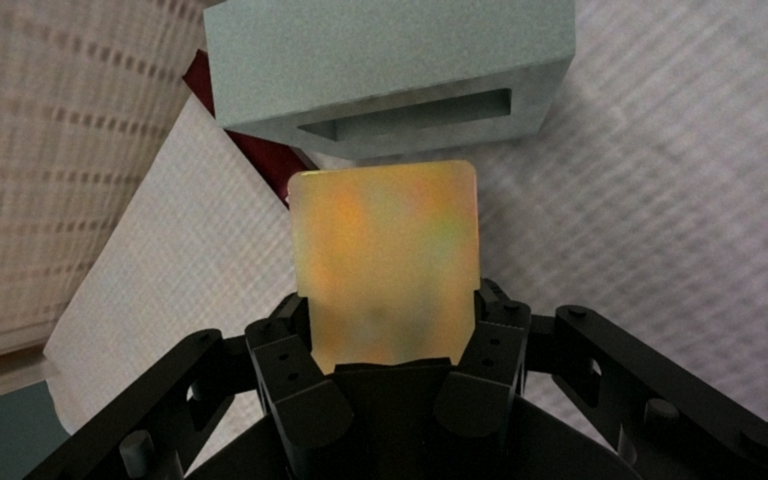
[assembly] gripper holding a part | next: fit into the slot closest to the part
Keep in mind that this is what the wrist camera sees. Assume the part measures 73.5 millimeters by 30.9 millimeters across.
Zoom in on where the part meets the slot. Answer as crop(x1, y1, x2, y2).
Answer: crop(160, 40, 570, 450)
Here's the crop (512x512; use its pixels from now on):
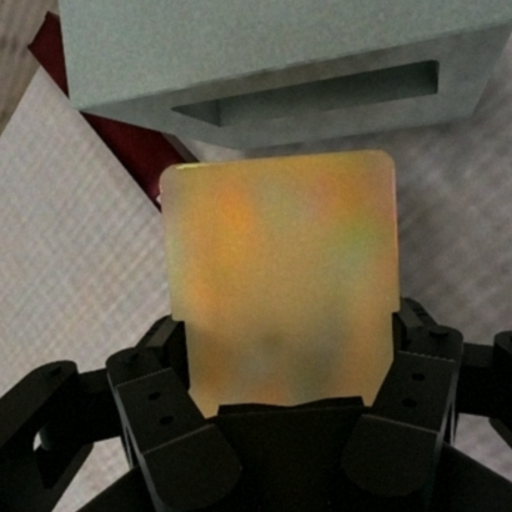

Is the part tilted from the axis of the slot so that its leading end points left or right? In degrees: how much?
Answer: 0 degrees

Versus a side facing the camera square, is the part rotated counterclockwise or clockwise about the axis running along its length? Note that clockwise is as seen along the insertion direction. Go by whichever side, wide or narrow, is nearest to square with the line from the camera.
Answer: Counterclockwise

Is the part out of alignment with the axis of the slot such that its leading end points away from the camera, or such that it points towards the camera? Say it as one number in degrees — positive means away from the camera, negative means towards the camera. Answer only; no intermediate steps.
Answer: -1

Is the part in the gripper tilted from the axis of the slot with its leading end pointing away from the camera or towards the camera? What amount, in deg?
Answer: 1 degree towards

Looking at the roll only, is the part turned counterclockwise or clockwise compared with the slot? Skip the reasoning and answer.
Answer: Clockwise

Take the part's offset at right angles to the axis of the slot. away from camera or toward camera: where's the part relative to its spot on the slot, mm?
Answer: away from camera, 9.1 mm

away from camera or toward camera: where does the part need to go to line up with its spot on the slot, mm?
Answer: toward camera, 9.1 mm

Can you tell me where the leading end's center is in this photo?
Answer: [276, 161]

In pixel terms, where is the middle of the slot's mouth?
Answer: [304, 100]

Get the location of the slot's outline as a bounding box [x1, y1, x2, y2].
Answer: [165, 58, 440, 127]

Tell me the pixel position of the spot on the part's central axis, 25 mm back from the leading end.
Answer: [281, 234]

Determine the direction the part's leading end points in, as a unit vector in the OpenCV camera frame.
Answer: [-0.07, -0.99, -0.11]

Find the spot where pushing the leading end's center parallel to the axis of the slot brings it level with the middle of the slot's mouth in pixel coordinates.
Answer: [272, 110]

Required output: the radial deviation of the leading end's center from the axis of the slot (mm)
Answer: 13.9
